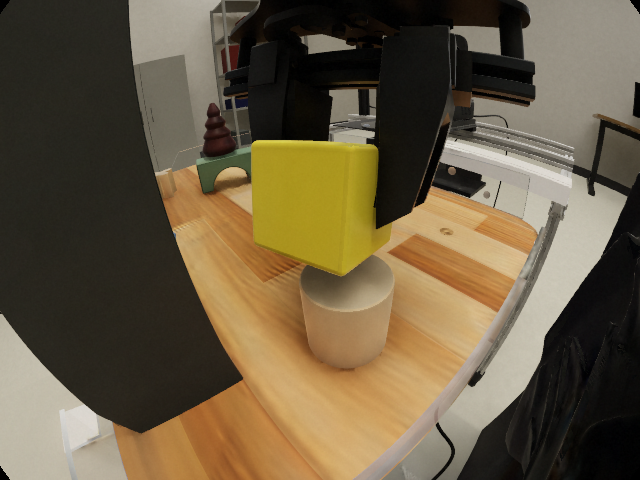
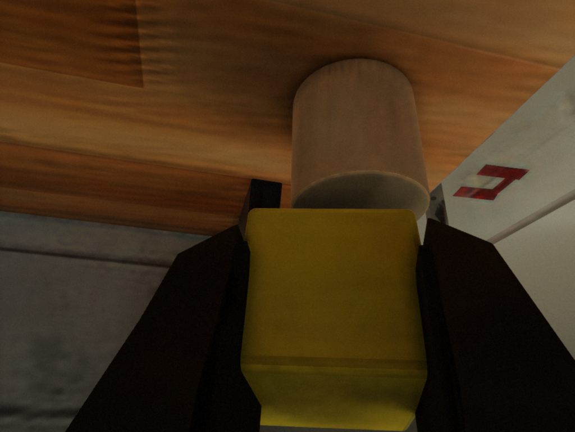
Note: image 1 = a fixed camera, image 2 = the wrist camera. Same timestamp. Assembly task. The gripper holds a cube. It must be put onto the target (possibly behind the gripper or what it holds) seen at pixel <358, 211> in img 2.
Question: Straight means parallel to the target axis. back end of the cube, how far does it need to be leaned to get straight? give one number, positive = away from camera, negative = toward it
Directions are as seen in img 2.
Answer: +12°

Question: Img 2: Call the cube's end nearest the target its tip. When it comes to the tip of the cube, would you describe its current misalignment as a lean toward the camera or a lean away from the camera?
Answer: Away

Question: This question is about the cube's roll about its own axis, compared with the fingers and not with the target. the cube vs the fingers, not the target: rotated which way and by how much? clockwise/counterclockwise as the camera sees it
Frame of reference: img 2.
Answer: clockwise, 5°

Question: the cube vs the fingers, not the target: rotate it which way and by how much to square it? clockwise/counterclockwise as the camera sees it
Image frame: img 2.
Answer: counterclockwise, 5°

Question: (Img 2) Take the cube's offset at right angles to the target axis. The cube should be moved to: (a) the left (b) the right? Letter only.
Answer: b
